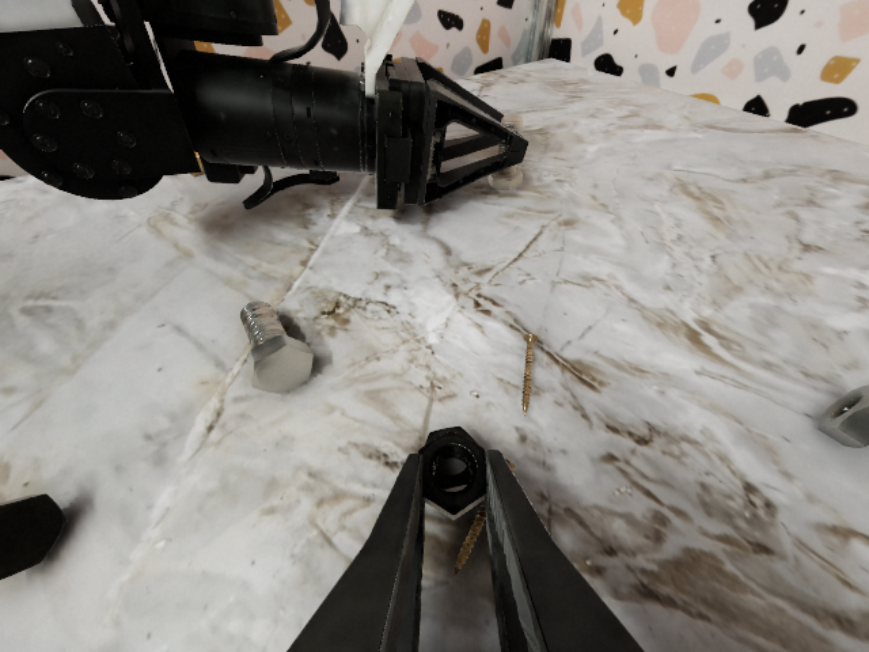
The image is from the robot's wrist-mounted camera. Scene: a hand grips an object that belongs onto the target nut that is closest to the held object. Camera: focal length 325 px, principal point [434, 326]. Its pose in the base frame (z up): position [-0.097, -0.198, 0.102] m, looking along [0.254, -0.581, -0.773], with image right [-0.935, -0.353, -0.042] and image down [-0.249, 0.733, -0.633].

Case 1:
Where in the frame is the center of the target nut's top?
[450, 455]
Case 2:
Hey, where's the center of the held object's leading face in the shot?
[452, 478]
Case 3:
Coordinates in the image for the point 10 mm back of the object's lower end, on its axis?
[452, 470]
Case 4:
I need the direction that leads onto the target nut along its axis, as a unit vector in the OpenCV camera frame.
[0.04, 0.63, 0.77]
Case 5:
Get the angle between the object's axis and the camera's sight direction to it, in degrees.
12.3
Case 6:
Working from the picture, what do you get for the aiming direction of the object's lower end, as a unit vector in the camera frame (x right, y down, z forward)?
[0.05, 0.61, 0.79]
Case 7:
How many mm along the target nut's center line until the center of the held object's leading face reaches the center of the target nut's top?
5.2 mm
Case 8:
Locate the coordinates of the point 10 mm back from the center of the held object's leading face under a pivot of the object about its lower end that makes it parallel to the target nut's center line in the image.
[452, 469]
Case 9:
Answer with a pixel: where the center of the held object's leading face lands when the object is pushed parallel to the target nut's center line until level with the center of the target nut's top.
[452, 482]
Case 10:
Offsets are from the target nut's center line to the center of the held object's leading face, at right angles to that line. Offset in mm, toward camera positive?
8.8 mm
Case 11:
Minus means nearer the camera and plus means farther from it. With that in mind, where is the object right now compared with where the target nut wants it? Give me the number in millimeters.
-8.8 mm
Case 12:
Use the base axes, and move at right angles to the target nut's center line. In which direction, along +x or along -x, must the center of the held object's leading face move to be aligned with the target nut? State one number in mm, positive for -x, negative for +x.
-3.4
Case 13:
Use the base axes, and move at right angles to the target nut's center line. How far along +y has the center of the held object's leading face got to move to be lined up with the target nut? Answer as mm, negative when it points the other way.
-8.1
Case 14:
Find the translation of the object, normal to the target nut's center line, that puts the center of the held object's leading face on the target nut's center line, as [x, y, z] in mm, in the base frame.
[3.4, -8.1, 0.0]
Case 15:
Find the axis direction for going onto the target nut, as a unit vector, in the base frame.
[0.00, 0.00, -1.00]
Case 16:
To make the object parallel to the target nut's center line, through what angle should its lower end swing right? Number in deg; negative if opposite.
-0.5
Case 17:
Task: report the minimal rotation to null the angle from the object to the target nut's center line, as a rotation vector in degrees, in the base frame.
[2, 0, 0]
